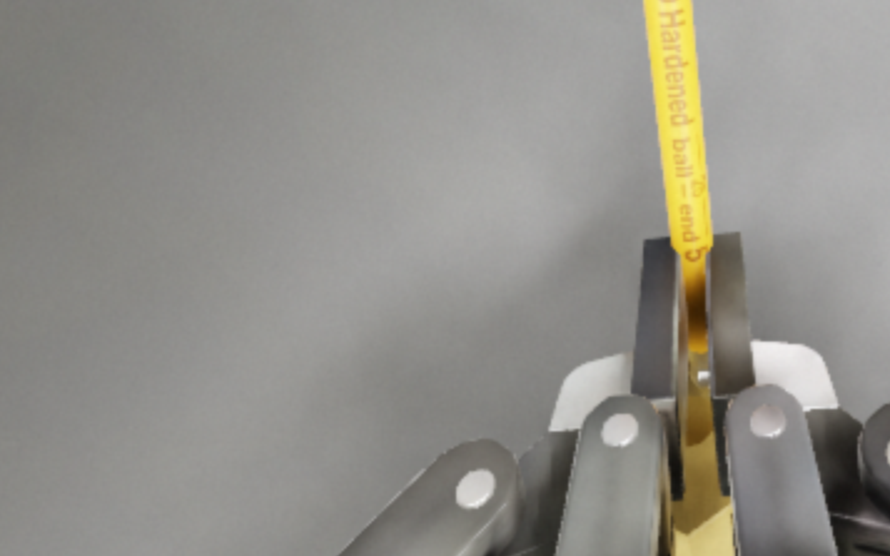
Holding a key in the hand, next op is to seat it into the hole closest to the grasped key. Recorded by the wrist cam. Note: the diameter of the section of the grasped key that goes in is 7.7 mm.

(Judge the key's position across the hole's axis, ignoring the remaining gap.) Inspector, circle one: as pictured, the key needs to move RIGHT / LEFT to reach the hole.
Left

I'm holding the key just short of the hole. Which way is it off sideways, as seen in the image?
Right.

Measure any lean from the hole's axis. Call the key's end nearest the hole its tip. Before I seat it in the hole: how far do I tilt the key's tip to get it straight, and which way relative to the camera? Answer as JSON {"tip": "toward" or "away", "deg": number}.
{"tip": "toward", "deg": 2}

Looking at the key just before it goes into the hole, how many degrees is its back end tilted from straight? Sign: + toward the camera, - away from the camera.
+2°

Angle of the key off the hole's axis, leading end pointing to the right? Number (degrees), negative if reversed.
-4

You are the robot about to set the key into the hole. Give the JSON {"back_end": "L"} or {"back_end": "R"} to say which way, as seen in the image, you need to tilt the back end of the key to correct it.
{"back_end": "L"}

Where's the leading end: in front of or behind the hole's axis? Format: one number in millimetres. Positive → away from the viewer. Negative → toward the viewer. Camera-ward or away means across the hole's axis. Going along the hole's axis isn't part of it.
7.1

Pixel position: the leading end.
(706, 378)

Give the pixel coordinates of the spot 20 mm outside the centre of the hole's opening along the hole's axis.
(671, 345)

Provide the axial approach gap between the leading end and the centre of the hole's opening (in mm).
1.2

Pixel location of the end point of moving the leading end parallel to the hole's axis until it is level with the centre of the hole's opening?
(707, 383)
